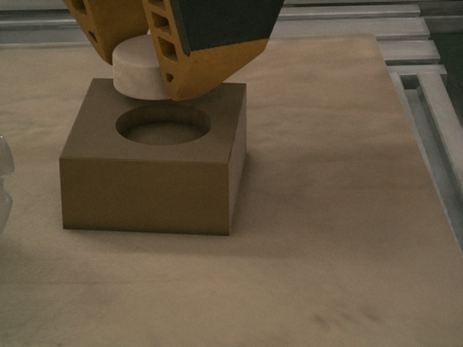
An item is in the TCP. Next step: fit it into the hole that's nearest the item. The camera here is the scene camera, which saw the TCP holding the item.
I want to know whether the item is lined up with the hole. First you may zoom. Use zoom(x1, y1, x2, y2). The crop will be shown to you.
zoom(40, 10, 240, 210)
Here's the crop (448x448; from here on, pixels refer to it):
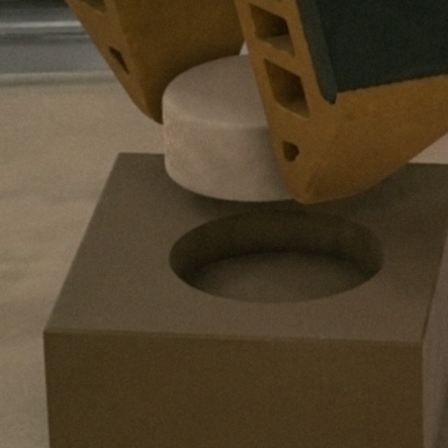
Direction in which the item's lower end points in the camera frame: [0.04, 0.90, 0.44]
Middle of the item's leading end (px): (268, 159)
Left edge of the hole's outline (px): (168, 257)
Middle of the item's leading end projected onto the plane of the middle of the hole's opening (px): (269, 190)
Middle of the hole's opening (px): (277, 255)
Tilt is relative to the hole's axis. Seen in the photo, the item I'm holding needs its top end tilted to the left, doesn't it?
No
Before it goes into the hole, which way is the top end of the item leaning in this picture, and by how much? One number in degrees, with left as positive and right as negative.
1.8°
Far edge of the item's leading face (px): (267, 120)
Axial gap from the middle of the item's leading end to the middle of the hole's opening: 6 mm
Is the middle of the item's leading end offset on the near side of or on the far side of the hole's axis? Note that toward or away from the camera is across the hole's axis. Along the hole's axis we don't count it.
Far side
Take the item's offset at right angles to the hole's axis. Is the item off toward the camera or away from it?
away
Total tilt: 2.0°
